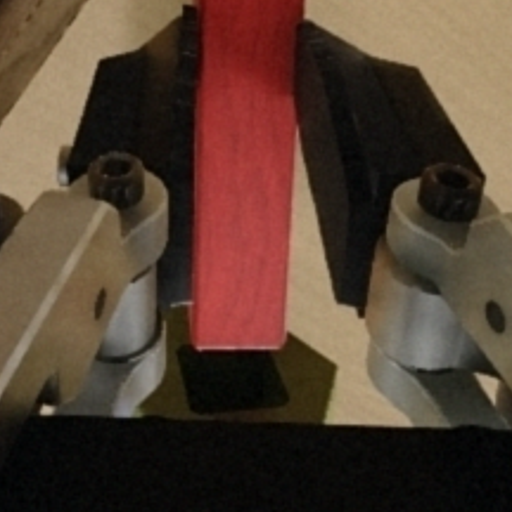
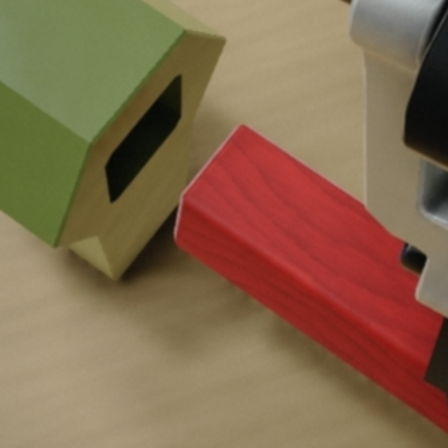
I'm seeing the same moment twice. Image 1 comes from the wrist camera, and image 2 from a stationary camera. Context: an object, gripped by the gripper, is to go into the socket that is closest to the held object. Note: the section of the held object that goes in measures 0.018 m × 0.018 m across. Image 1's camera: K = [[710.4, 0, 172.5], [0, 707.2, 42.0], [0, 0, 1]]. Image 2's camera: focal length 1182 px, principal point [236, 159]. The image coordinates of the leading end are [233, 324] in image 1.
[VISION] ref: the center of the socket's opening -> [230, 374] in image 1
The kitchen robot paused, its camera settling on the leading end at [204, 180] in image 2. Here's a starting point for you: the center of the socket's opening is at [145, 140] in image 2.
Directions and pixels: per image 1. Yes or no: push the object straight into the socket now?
No. Roll the object 6° counterclockwise, as seen from its back end. Then slide it straight in.
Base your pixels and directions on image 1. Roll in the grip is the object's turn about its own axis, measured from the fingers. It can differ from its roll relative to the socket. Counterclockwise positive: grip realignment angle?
-5°
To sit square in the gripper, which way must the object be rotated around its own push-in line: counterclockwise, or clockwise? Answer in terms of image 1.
It must be rotated clockwise, by 5 degrees.
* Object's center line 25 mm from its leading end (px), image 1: [237, 212]
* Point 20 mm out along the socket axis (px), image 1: [235, 289]
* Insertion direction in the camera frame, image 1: [-0.02, 0.97, 0.26]
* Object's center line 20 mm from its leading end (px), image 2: [305, 249]
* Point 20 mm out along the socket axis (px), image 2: [244, 207]
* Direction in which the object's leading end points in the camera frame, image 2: [-0.82, -0.55, 0.17]
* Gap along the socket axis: 1.21 cm
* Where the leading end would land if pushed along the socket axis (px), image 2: [145, 140]
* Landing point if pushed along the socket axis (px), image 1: [230, 374]
